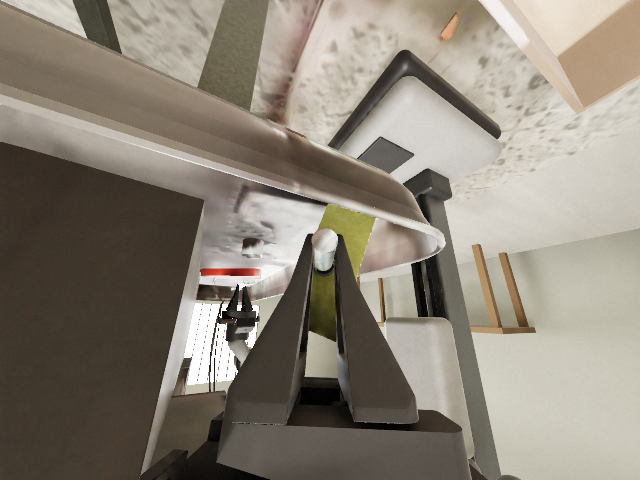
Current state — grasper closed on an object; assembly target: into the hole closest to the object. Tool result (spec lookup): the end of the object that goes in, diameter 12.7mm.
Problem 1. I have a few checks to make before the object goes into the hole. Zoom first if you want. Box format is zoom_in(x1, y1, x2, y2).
zoom_in(270, 220, 370, 320)
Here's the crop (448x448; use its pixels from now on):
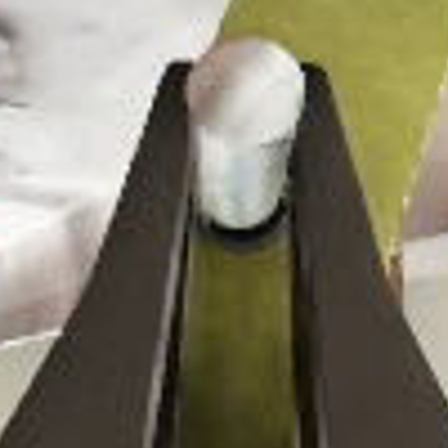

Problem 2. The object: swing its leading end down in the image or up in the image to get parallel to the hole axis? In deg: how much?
Up, 2°

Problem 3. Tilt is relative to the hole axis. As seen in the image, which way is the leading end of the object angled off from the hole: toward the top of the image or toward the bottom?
bottom

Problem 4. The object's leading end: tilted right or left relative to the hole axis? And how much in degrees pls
Left, 5°

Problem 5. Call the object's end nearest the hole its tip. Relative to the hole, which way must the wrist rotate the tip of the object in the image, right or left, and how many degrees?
Right, 5 degrees

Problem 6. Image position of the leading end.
[239, 191]

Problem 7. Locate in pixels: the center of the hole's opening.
[242, 196]

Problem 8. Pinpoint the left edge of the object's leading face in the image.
[200, 191]

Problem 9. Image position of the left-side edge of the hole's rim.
[196, 197]

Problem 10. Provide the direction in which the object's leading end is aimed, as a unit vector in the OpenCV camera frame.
[0.00, 0.39, 0.92]

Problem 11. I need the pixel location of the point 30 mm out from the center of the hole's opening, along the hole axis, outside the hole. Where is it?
[226, 140]

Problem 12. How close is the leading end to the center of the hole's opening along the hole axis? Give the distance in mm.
Can't tell exactly from nearly end-on: about 0 to 12 mm. A look from the side would settle it.

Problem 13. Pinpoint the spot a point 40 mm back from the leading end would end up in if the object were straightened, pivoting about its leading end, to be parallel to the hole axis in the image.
[215, 105]

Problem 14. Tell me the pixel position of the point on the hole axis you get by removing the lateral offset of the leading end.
[240, 191]

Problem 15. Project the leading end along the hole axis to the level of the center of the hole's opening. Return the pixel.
[240, 196]
